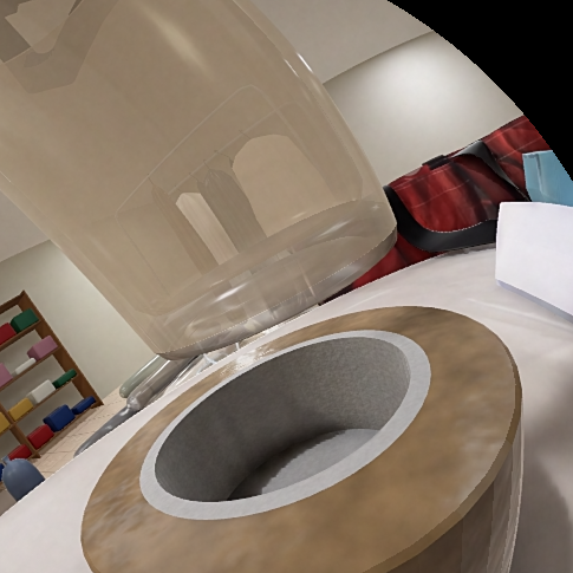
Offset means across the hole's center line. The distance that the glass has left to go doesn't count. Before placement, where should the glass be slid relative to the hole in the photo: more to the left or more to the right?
It should be slid more to the left.
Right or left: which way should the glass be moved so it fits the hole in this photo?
left
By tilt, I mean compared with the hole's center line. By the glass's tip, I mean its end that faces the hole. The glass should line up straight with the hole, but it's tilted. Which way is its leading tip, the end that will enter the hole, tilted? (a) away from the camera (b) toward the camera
a
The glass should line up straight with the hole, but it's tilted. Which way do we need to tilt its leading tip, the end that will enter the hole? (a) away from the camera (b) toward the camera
b
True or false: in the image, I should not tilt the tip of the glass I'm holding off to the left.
False
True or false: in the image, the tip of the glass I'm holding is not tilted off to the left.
True
